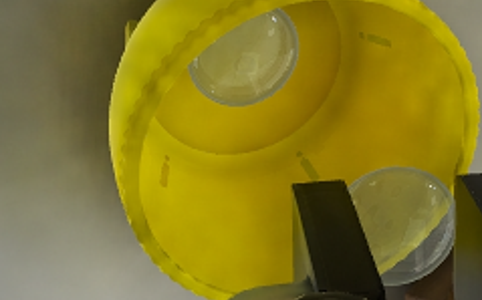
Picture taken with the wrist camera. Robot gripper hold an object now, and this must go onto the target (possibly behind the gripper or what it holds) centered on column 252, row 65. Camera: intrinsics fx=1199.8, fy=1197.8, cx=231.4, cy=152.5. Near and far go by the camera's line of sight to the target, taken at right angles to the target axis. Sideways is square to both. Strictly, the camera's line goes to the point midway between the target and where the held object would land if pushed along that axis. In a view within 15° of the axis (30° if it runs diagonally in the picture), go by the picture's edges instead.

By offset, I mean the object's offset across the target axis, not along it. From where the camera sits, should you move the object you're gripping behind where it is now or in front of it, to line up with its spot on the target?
In front
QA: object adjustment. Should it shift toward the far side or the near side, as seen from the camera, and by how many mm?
Near side, 10.0 mm
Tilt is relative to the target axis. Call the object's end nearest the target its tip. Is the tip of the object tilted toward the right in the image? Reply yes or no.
yes
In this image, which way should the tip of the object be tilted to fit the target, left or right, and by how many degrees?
Left, 12 degrees
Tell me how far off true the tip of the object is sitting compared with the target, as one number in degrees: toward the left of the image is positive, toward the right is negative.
-12°
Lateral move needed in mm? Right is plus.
-3.8 mm
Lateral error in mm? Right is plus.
3.8 mm
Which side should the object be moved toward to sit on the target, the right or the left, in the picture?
left
